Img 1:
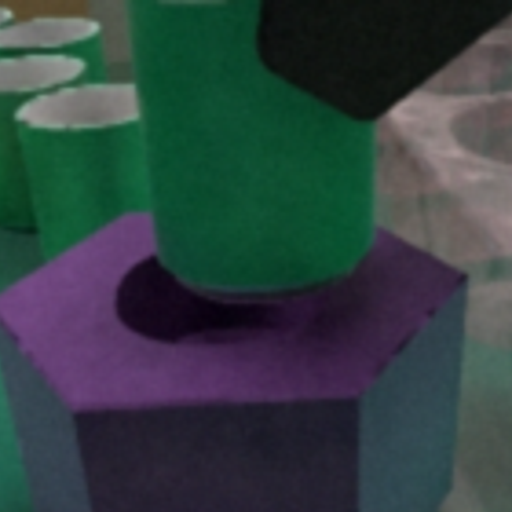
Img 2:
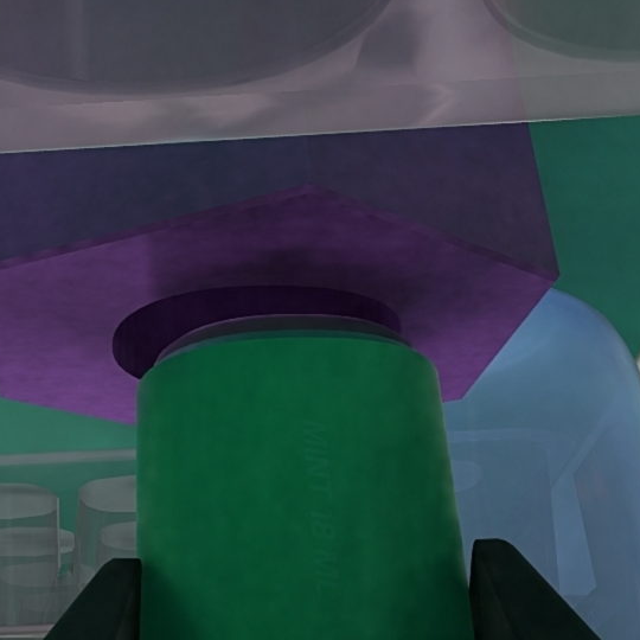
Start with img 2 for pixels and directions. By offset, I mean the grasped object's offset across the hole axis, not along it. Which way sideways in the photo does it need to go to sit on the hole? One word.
left

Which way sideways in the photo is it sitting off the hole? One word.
right

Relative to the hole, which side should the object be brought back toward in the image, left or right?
Left

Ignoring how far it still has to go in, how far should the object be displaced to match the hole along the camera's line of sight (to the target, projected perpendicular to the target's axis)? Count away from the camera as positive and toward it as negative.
+5.8 mm

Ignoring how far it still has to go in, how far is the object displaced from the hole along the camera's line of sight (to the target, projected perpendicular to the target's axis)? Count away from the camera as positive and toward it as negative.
-5.8 mm

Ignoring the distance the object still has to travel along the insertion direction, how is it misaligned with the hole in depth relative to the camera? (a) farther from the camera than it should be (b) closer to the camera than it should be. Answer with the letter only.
b
